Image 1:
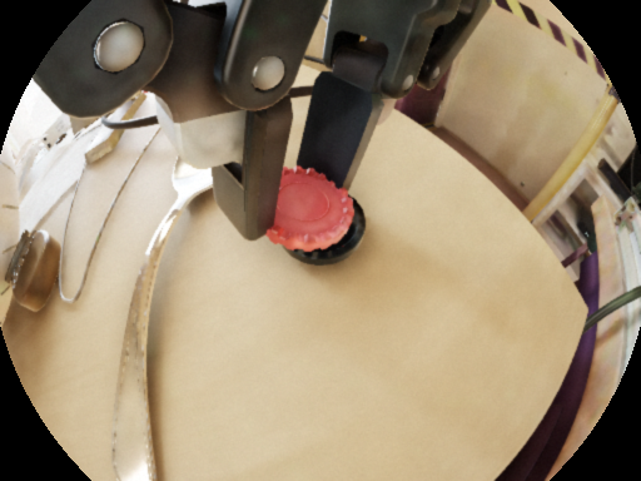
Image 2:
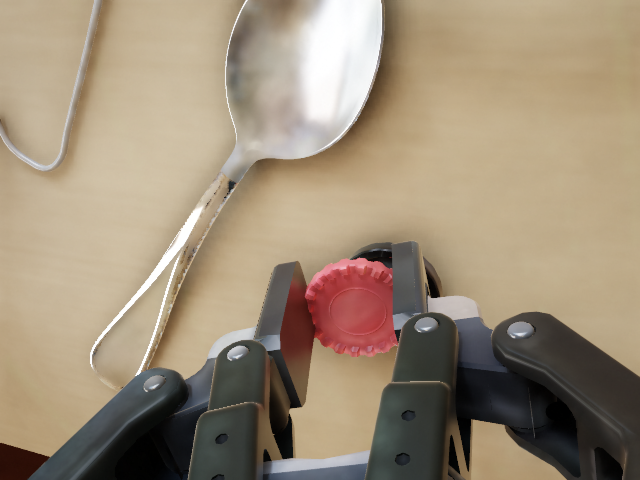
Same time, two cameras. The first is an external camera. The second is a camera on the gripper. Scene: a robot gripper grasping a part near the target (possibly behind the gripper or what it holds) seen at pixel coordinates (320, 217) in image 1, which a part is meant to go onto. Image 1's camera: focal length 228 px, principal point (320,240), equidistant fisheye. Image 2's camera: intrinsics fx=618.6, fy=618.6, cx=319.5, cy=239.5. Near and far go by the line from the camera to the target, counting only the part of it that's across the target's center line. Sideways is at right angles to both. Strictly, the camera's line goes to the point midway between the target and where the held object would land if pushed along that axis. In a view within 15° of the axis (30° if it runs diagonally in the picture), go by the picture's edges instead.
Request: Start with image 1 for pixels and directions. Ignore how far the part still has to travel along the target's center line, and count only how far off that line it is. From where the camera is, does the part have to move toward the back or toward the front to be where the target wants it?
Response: back

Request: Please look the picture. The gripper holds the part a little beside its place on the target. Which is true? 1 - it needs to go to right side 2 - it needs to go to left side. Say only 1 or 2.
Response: 1

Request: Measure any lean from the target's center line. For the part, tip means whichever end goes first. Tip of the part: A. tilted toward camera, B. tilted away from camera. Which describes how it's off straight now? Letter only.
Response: A

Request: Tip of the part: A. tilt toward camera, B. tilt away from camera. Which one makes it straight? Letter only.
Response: B

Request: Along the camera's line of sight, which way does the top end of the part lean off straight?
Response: Away from the camera

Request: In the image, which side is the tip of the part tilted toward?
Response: Left
